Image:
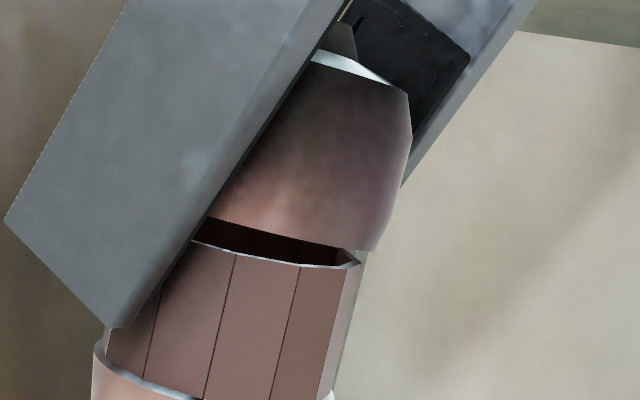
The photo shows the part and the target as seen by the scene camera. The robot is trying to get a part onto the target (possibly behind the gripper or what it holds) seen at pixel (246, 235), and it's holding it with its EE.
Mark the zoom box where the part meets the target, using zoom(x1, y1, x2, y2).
zoom(90, 30, 460, 400)
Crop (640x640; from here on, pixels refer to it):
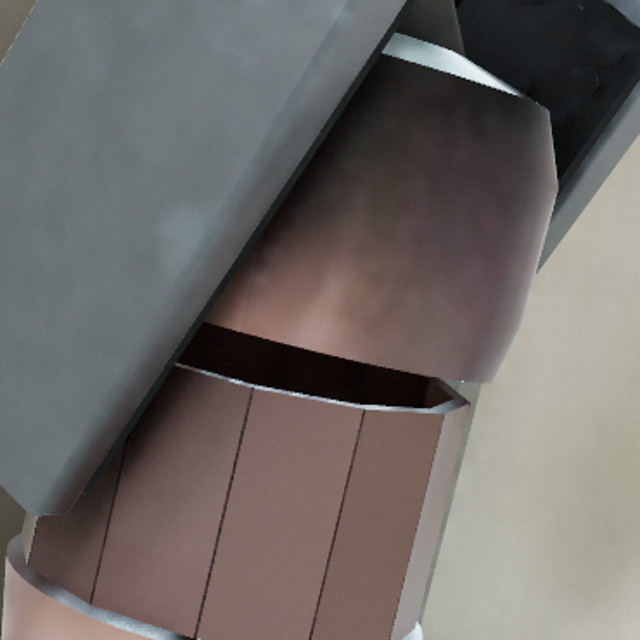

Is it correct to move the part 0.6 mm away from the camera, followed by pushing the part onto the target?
Not yet. That move goes the wrong way. Swing the part's tail end 4° towards the camera, pivoting on its bottom. Move the part 0.6 mm towards the camera. Then push it straight on.
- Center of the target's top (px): [269, 355]
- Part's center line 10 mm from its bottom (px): [306, 208]
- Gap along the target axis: 2.9 mm
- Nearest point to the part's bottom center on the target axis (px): [277, 323]
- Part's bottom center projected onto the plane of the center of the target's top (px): [269, 353]
